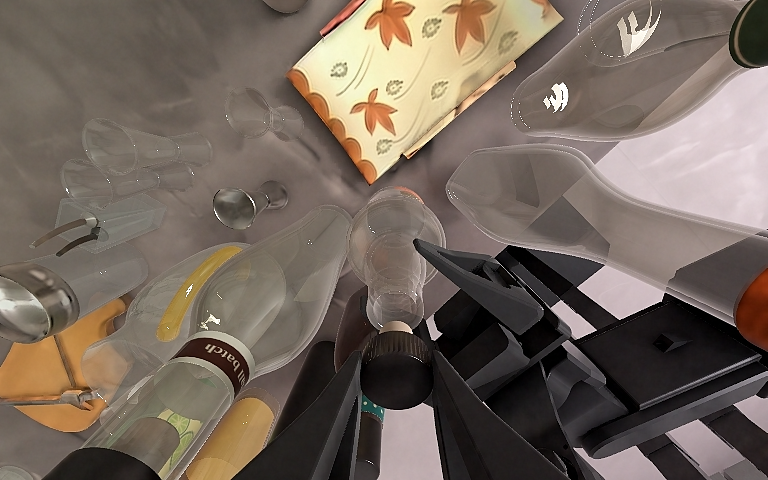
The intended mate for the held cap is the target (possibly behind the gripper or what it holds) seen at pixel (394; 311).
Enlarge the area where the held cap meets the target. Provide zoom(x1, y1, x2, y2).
zoom(340, 240, 500, 400)
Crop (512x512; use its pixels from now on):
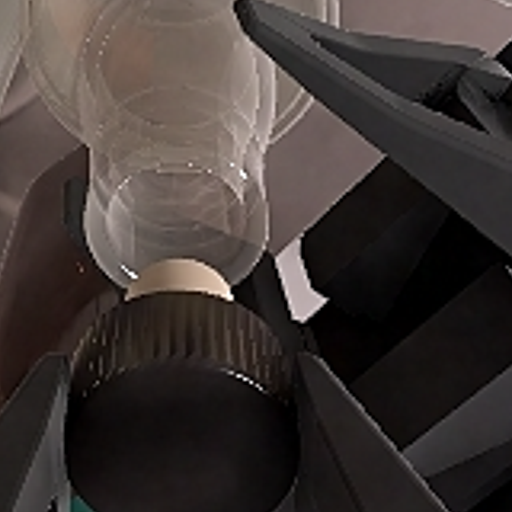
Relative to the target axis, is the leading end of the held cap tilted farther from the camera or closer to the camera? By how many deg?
Closer, 1°
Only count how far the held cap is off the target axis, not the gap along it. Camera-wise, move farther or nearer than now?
Nearer
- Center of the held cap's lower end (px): [178, 298]
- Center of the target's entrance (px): [175, 227]
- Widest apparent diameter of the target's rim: 142 px
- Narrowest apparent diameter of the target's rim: 121 px
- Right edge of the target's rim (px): [247, 228]
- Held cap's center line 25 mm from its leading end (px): [180, 443]
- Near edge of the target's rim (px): [175, 164]
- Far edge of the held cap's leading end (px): [178, 341]
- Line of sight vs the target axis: 34°
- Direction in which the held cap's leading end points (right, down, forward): [0.03, -0.33, 0.94]
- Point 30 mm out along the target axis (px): [175, 364]
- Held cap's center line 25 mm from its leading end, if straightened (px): [179, 440]
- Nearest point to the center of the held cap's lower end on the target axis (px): [175, 286]
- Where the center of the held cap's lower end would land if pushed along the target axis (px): [178, 238]
